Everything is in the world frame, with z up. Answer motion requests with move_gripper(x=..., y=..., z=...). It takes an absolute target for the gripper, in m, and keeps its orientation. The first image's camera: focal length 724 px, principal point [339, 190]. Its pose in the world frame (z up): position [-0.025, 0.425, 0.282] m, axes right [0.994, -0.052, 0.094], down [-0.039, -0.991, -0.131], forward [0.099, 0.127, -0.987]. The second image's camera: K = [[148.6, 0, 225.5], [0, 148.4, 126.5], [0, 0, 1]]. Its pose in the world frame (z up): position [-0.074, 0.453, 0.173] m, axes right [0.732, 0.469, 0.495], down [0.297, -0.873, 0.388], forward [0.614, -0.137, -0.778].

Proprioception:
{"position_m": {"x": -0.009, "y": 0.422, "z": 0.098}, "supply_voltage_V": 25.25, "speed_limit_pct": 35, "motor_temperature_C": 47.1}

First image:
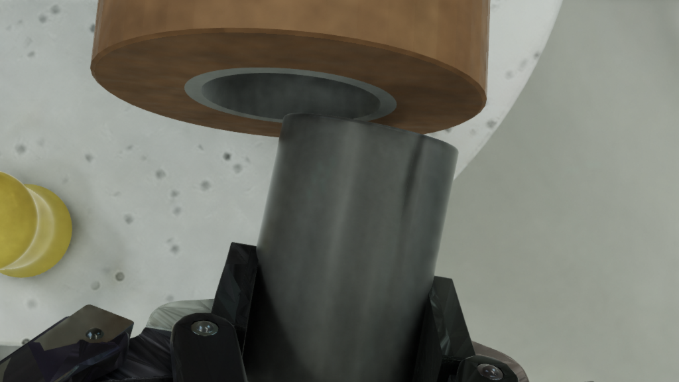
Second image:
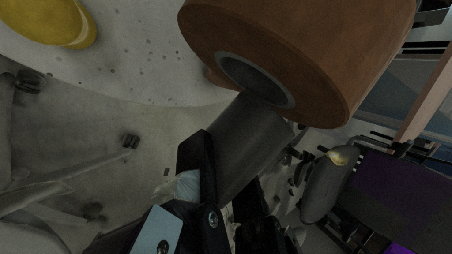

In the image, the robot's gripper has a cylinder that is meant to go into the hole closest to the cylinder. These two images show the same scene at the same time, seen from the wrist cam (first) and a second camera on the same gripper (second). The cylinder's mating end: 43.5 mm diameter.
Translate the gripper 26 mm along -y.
move_gripper(x=-0.009, y=0.396, z=0.098)
